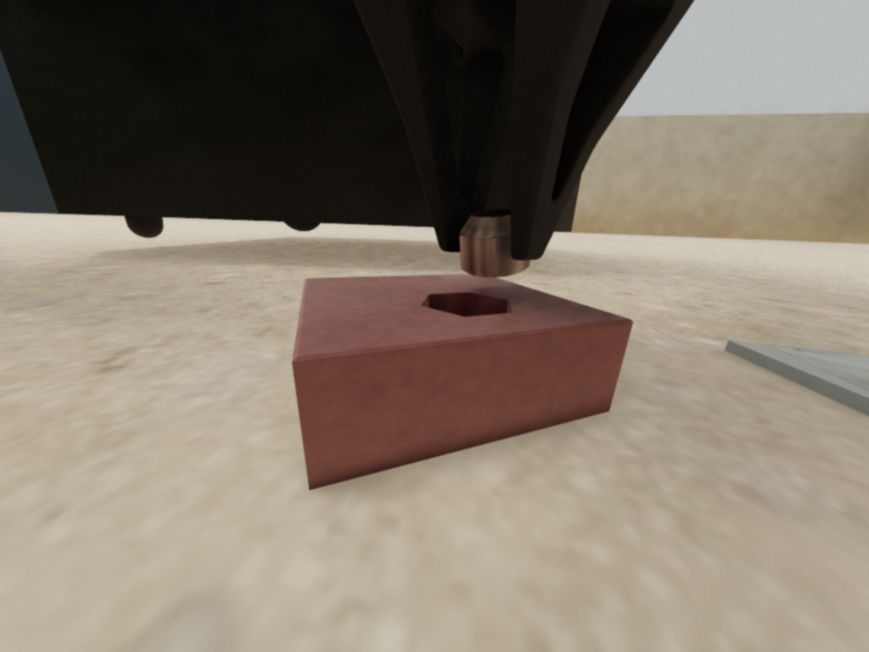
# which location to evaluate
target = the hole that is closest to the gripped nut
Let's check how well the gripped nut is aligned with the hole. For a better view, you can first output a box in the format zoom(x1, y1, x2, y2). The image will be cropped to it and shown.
zoom(340, 160, 570, 390)
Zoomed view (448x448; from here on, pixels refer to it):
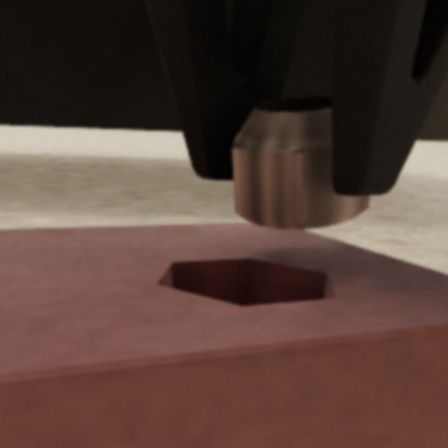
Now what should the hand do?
Tilt the gripped nut's rear end 5.3° to the right and 11.1° further from the camera, pivoting on its leading end. Shift the gripped nut 6.8 mm to the left and 13.2 mm nearer to the camera. Then push it straight in.
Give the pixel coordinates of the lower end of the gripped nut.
(299, 208)
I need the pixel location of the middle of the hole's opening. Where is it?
(246, 278)
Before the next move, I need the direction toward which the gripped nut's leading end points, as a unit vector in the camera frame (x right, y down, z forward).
[0.09, 0.87, 0.48]
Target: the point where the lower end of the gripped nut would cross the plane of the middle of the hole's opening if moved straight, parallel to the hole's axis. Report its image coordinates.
(294, 261)
